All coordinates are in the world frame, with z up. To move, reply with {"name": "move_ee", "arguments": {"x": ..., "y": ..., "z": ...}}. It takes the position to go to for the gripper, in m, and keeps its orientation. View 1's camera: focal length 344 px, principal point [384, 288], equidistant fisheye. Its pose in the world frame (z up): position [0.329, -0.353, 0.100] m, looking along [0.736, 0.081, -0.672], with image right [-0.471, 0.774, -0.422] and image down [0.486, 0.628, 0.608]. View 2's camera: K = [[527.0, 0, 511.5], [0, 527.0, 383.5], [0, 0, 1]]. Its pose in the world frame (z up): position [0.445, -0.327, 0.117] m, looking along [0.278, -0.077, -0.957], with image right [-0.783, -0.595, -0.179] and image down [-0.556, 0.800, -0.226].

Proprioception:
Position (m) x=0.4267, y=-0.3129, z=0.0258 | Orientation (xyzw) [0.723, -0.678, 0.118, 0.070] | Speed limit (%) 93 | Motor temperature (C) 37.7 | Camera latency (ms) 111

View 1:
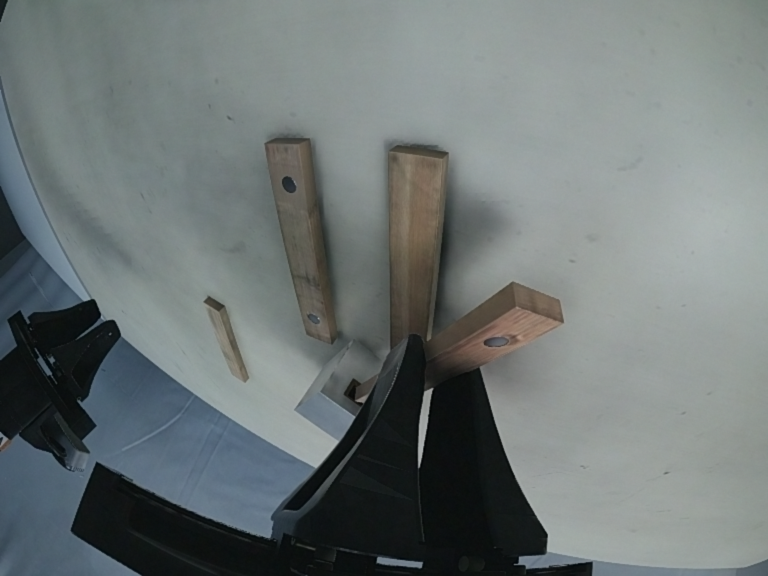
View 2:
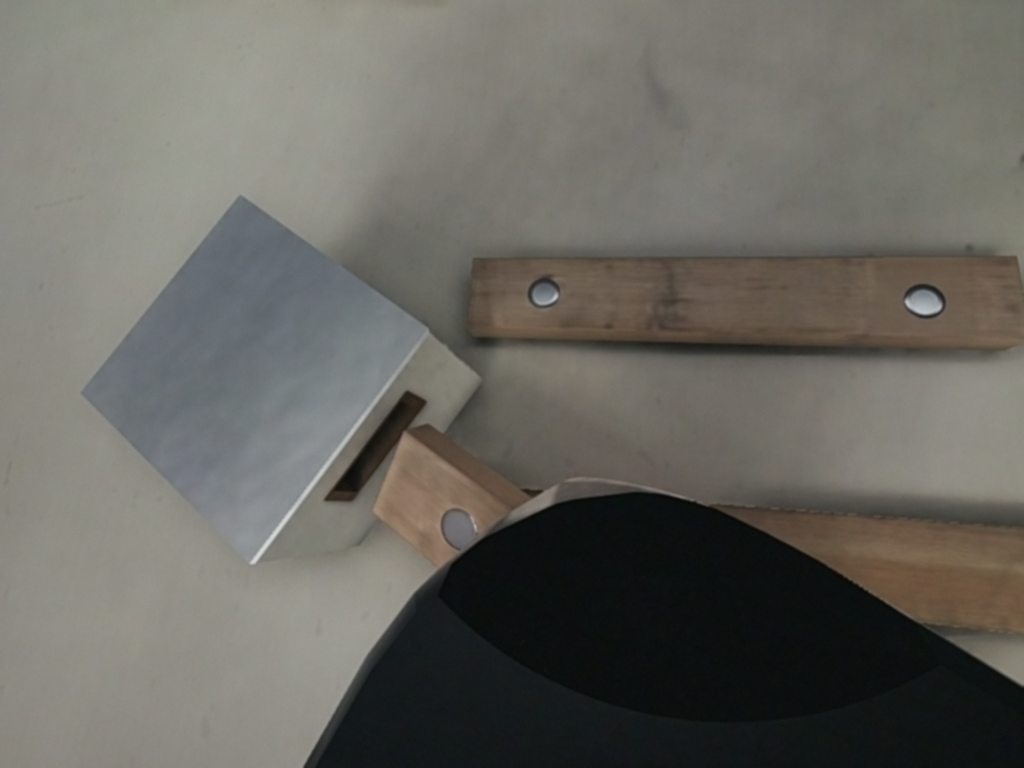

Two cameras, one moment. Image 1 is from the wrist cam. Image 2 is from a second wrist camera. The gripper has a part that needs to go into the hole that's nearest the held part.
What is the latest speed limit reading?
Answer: 93%
